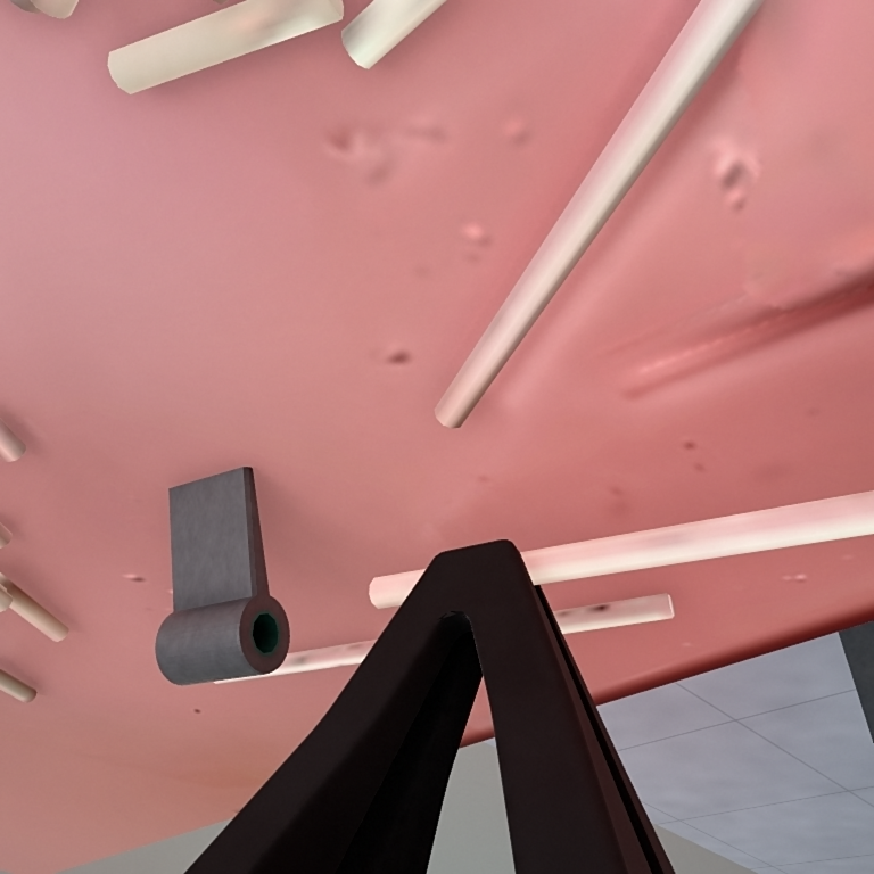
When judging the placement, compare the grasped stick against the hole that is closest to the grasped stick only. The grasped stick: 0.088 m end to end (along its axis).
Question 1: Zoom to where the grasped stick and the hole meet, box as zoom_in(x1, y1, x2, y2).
zoom_in(250, 520, 470, 740)
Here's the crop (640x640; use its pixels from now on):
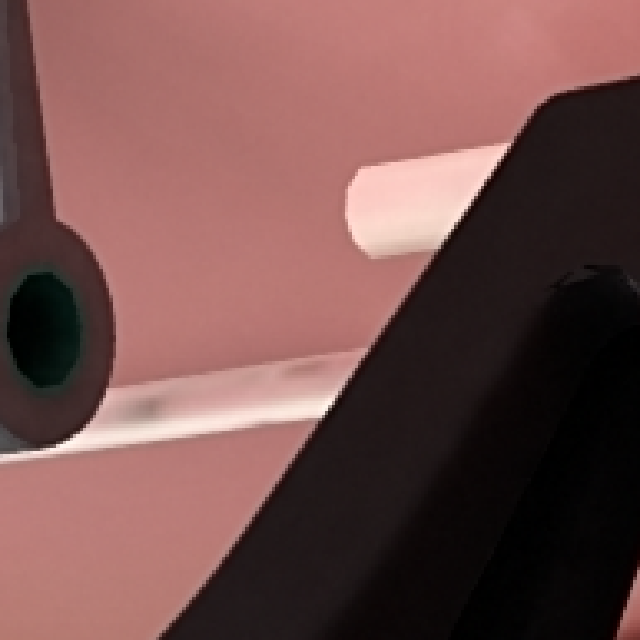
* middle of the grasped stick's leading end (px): (367, 213)
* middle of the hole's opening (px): (45, 329)
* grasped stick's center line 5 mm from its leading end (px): (435, 202)
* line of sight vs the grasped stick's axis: 57 deg
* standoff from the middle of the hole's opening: 24.3 mm
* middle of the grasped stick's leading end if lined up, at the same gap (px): (358, 276)
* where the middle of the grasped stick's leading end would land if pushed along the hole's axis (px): (60, 269)
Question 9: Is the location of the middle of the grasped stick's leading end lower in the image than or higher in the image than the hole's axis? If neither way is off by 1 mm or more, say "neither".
higher
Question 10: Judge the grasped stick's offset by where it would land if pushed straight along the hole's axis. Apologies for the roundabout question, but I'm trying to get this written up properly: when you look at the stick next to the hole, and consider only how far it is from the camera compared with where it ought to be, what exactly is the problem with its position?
It's too far from the camera
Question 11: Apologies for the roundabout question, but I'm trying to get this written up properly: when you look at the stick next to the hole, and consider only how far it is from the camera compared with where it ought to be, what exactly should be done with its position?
Move it closer to the camera
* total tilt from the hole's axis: 2 deg
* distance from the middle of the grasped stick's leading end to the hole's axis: 4.3 mm
